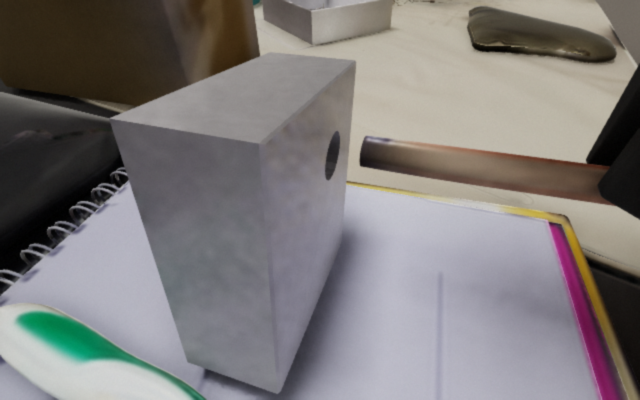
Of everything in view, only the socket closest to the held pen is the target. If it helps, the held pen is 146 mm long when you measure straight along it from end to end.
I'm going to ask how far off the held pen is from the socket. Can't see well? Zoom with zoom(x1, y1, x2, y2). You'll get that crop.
zoom(280, 50, 480, 250)
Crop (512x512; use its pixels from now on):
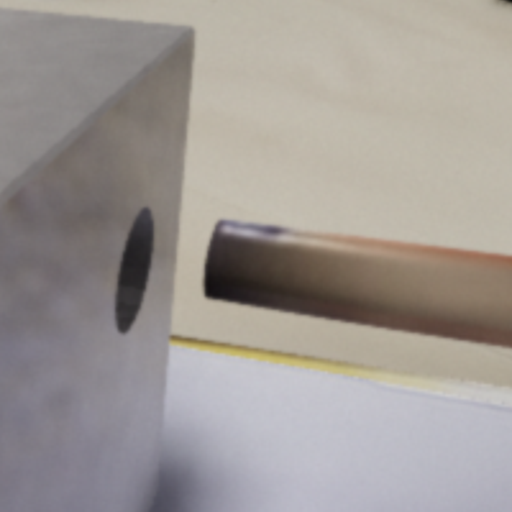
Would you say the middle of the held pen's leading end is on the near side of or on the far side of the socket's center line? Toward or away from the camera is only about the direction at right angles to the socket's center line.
Far side
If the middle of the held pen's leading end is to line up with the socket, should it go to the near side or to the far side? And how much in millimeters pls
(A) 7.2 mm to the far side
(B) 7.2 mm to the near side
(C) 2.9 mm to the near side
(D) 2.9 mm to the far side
C
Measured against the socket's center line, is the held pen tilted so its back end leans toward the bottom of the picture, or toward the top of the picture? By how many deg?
Up, 0.9 deg
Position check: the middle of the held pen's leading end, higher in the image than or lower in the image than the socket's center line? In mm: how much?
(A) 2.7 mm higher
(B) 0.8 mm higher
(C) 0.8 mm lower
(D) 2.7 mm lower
A
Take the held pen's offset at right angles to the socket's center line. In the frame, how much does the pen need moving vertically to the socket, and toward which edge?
2.7 mm, toward the bottom edge
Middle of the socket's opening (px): [135, 271]
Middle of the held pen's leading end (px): [213, 258]
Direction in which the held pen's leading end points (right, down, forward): [-0.94, -0.18, 0.27]
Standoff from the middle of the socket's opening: 7.8 mm
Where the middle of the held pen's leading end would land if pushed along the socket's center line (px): [145, 247]
